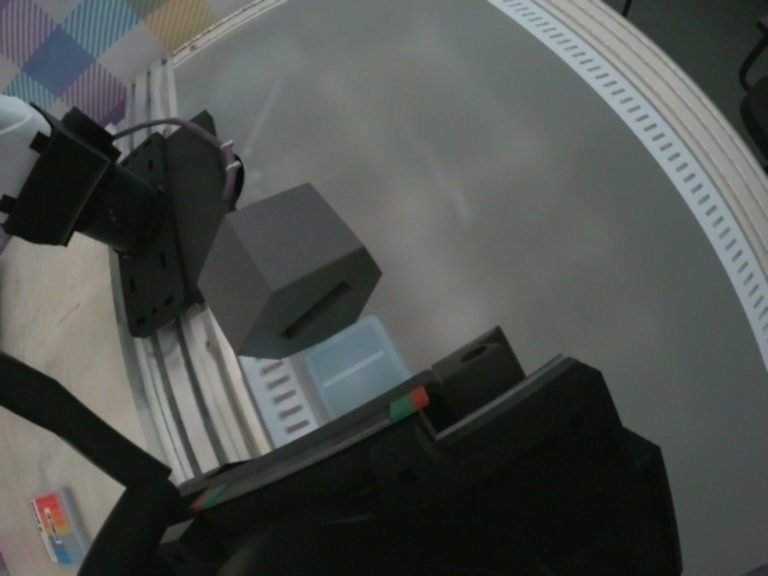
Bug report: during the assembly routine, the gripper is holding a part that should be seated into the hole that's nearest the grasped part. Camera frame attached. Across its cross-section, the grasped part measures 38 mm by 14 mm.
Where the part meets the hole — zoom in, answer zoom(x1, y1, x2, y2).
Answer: zoom(230, 260, 430, 460)
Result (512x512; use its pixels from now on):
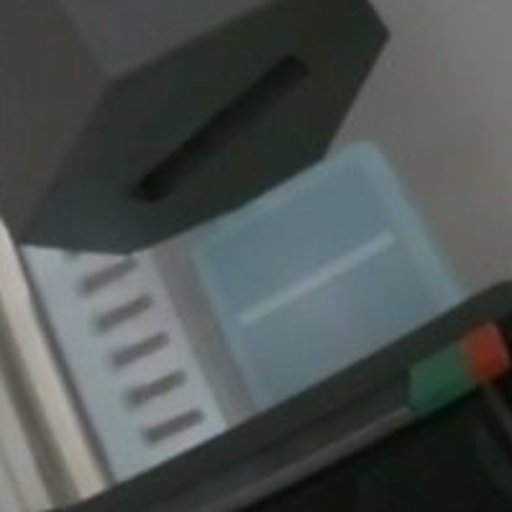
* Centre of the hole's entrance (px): (218, 133)
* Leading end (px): (284, 198)
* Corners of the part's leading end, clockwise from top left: (179, 239), (364, 131), (385, 159), (214, 258)
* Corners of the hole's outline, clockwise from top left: (120, 196), (289, 52), (312, 72), (156, 204)
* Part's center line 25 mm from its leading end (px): (346, 324)
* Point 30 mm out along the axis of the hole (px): (318, 266)
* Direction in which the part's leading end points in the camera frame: [-0.45, -0.76, 0.48]
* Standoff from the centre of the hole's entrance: 17.0 mm
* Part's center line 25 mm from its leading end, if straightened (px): (373, 313)
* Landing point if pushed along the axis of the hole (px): (229, 124)
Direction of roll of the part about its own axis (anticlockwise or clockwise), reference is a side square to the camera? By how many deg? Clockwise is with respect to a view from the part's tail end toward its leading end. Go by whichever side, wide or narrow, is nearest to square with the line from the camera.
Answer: Anticlockwise, 11.1°
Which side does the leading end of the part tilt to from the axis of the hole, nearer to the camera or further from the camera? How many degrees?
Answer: Further, 10.3°
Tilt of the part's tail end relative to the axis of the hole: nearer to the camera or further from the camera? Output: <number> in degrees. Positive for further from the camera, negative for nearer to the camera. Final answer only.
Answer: -10.3
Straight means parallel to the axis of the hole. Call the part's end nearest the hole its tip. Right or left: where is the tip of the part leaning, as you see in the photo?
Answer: right
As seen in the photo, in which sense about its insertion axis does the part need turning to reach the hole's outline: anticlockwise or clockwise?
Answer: anticlockwise
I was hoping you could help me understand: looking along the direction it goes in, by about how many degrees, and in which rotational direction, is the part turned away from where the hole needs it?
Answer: 2.9° clockwise
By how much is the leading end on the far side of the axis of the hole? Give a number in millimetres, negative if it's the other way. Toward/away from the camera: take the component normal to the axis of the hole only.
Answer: -0.2
